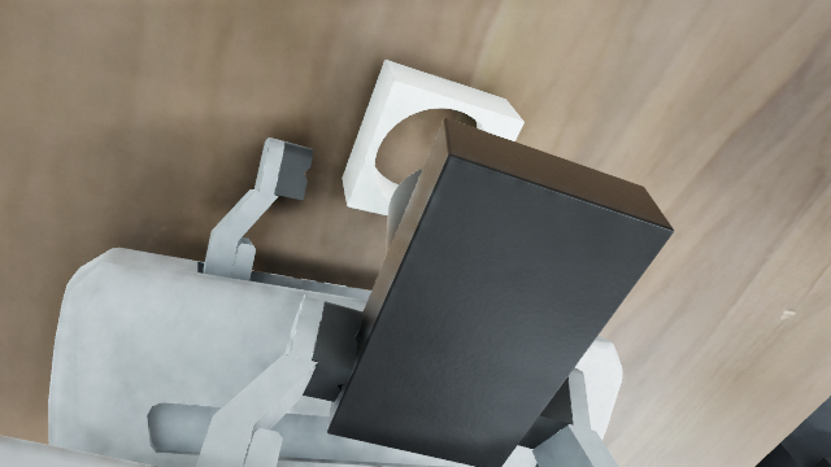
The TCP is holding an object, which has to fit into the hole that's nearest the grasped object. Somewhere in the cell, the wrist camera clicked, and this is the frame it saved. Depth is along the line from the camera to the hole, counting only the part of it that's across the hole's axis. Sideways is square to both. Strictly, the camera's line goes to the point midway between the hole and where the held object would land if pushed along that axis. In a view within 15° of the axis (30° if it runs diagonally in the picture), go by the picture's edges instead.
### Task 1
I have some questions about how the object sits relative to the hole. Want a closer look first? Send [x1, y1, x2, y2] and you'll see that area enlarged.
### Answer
[190, 27, 630, 467]
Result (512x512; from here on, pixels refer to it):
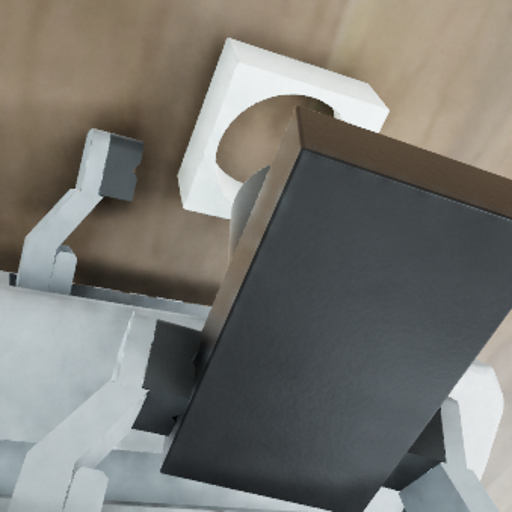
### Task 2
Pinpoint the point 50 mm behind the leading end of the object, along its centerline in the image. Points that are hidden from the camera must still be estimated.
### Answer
(309, 343)
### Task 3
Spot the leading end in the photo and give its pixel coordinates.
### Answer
(297, 217)
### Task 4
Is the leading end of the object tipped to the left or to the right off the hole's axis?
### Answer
right
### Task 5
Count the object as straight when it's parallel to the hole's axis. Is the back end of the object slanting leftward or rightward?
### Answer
It slants leftward.
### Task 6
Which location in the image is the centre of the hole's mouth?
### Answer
(284, 160)
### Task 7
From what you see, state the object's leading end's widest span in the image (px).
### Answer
133 px
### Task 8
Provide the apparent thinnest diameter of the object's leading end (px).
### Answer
113 px
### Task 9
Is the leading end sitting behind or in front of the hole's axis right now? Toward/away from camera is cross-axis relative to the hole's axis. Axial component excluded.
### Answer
behind
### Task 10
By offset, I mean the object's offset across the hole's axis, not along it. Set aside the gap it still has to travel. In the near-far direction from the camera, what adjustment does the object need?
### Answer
Move it nearer the camera.
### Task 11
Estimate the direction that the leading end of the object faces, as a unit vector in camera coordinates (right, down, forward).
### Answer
[-0.01, -0.55, 0.83]
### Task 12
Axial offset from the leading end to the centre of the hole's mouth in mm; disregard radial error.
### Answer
22 mm
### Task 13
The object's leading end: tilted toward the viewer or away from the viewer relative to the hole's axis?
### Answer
away
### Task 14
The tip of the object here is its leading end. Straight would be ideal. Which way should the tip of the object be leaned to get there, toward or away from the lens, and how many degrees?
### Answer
Toward the lens, 6°
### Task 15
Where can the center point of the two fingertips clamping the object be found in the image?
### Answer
(290, 364)
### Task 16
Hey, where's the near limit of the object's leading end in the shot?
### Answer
(274, 161)
